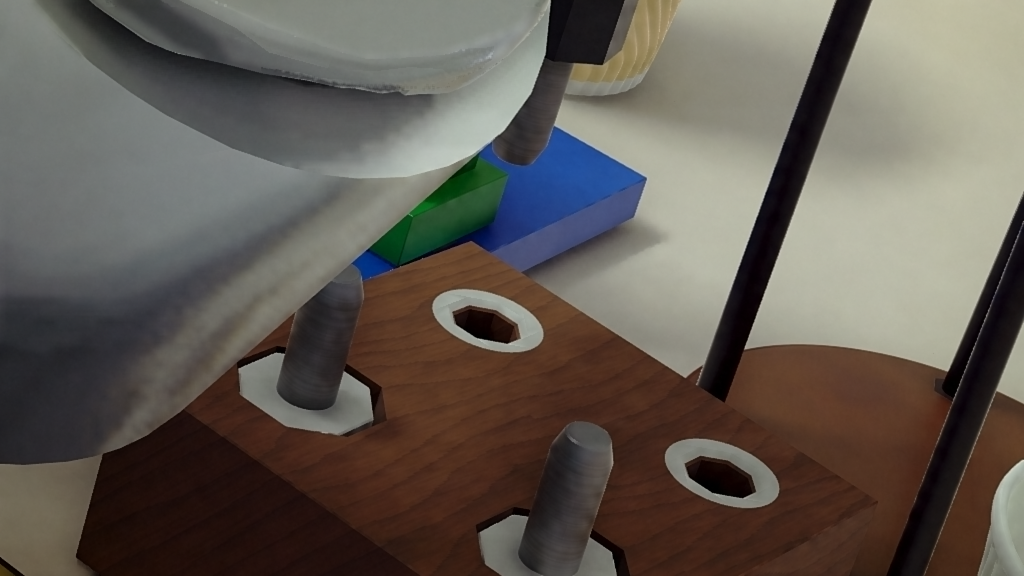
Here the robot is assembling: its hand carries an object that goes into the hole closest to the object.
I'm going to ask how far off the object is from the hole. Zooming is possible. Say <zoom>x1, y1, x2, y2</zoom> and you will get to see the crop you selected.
<zoom>330, 0, 800, 470</zoom>
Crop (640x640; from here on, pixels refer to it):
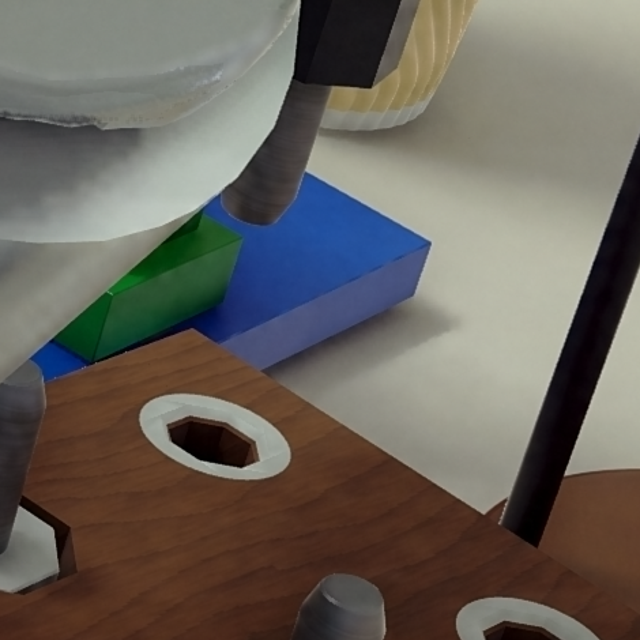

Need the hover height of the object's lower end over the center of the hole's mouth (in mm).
30.2

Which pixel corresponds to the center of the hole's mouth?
(215, 436)

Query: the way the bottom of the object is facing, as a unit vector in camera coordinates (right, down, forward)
[-0.28, 0.84, 0.46]

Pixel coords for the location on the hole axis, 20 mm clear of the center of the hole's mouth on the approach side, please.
(258, 303)

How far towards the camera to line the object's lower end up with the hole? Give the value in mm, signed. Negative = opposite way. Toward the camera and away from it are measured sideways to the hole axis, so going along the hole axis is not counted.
+3.1

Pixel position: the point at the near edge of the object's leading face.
(244, 225)

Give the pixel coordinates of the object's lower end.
(248, 212)

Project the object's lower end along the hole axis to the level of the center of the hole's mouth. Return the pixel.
(184, 414)

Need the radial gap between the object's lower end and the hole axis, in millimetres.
5.5

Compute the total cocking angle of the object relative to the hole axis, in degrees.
1
